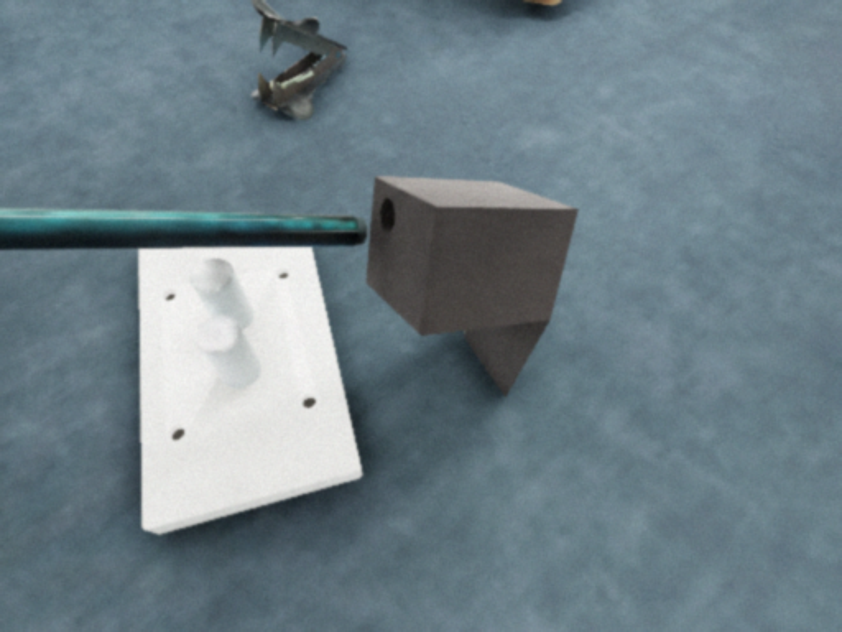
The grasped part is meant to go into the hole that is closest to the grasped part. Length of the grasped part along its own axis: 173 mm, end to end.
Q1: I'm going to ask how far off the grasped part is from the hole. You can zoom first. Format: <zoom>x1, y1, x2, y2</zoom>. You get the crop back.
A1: <zoom>230, 110, 430, 310</zoom>
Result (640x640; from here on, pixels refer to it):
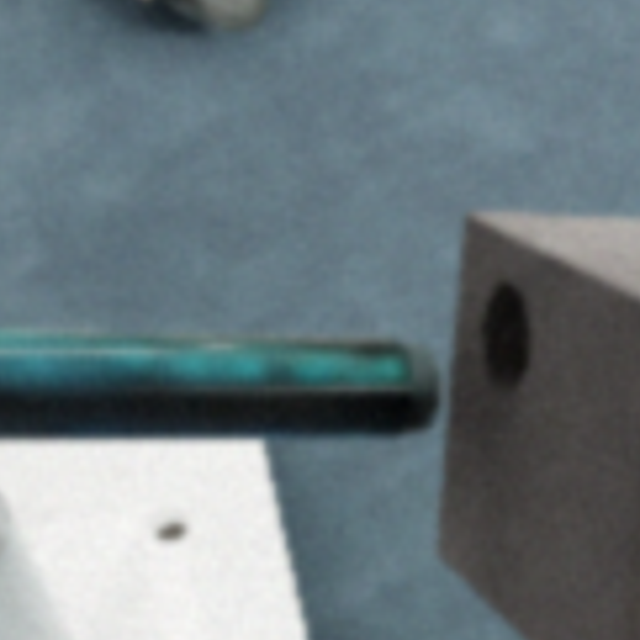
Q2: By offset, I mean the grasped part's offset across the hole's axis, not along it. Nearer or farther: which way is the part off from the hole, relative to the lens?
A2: Farther
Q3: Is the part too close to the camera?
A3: No.
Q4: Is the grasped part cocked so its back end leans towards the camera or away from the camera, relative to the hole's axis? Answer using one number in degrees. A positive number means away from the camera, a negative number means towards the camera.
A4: -1.0
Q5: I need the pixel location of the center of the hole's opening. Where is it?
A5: [505, 339]
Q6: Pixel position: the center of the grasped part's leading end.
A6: [429, 388]
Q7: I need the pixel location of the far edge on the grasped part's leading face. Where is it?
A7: [412, 387]
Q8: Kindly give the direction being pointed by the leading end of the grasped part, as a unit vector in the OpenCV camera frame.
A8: [0.87, -0.08, 0.49]
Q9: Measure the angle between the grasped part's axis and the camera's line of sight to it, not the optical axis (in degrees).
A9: 66.8
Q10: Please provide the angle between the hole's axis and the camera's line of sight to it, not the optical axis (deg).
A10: 65.1
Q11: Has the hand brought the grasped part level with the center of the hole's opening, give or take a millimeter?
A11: No
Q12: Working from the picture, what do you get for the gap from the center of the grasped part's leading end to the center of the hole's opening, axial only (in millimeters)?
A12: 3.1
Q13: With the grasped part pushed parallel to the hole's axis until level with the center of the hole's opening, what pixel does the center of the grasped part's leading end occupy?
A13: [468, 388]
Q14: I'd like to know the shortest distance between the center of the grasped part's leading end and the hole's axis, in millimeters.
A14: 7.7
